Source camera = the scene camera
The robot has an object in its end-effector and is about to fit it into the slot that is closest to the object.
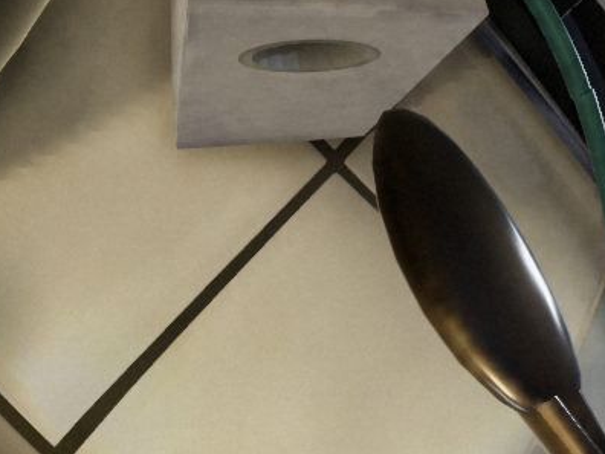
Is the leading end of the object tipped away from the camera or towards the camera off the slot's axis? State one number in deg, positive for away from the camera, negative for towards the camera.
16
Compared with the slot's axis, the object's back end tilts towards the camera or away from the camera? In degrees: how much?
towards, 16 degrees
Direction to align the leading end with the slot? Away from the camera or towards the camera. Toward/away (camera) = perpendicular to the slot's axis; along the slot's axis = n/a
towards
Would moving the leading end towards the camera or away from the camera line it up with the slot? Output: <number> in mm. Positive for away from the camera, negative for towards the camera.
-2
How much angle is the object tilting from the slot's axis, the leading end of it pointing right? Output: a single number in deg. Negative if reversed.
-8
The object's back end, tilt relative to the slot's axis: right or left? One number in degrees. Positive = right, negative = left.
8
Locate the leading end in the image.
(394, 108)
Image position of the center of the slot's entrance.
(312, 56)
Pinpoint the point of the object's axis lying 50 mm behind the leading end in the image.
(524, 370)
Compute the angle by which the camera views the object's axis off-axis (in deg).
56 degrees
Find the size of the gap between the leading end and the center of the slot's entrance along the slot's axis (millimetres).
13 mm
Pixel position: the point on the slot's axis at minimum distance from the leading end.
(323, 120)
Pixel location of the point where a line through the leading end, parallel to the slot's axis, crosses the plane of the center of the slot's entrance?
(379, 46)
